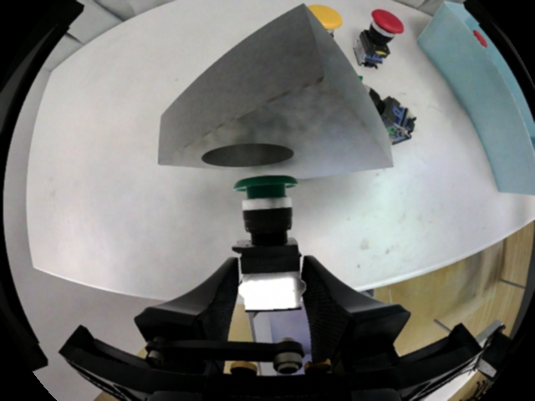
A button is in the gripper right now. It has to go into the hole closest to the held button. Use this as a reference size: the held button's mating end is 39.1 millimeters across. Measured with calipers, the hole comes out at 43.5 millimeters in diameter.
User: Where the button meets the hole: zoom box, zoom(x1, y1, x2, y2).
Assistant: zoom(150, 90, 380, 320)
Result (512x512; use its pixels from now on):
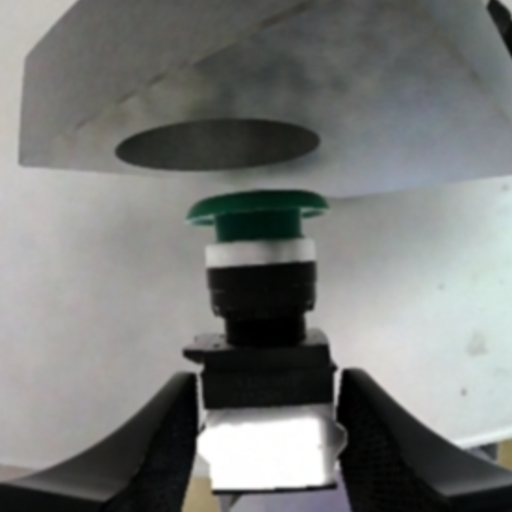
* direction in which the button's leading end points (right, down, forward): [-0.06, -1.00, 0.03]
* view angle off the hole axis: 76°
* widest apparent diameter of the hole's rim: 206 px
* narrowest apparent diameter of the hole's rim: 52 px
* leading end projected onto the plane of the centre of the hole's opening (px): (256,170)
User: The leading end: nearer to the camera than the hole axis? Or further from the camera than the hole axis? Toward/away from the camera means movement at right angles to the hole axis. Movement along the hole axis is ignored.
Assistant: further
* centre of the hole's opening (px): (217,150)
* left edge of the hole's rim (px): (118,158)
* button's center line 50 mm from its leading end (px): (268,382)
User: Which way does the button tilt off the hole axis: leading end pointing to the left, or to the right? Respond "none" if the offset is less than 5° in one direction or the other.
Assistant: none
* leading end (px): (257,196)
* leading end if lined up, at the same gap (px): (219,182)
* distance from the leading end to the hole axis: 26.8 mm
